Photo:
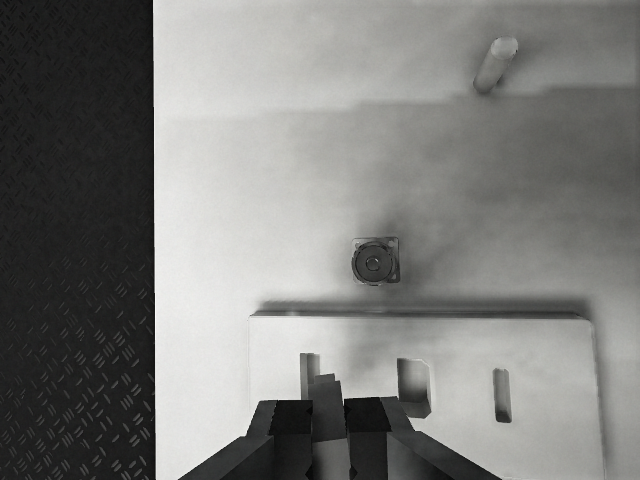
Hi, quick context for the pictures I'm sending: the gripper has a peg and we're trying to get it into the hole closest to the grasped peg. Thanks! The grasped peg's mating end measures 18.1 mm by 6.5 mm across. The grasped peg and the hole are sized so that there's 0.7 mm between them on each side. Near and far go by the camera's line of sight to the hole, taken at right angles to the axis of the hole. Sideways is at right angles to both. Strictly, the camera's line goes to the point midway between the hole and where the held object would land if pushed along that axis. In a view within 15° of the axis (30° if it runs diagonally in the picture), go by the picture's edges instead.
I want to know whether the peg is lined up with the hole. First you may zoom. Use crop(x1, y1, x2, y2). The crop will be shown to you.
crop(210, 290, 400, 480)
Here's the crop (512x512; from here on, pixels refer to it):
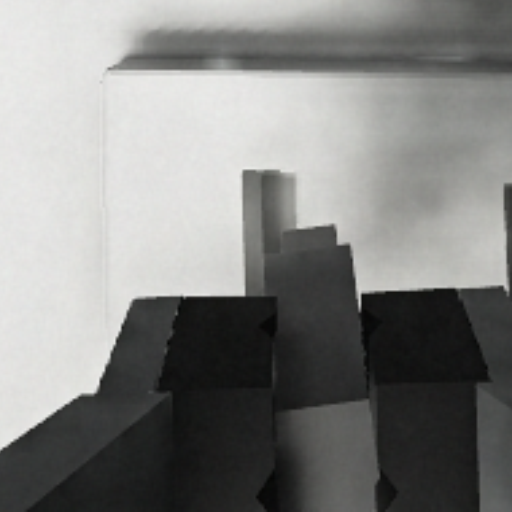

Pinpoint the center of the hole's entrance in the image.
[270, 246]

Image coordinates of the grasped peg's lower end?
[318, 304]

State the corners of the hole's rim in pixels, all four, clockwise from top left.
[241, 169], [296, 172], [301, 325], [245, 320]

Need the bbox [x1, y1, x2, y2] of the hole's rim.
[241, 169, 301, 325]

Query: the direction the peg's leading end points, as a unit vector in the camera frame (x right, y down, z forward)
[0.00, 0.03, 1.00]

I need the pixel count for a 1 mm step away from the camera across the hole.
7.0

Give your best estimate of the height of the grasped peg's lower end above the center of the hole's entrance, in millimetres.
14.1 mm

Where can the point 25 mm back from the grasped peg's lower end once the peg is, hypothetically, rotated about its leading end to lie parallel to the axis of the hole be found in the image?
[264, 447]

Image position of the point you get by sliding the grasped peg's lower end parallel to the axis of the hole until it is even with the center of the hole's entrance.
[338, 252]

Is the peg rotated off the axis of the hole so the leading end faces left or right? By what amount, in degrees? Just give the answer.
Left, 11°

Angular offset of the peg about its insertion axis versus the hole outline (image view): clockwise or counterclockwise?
counterclockwise

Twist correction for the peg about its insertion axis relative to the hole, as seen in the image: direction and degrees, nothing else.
clockwise 6°

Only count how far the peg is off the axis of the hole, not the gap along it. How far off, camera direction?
4.2 mm too close to the camera.

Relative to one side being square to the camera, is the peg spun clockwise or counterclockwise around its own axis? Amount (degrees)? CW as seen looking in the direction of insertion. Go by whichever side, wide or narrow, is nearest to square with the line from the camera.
Counterclockwise, 5°

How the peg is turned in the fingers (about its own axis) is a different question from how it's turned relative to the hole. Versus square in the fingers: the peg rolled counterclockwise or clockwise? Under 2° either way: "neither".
Counterclockwise
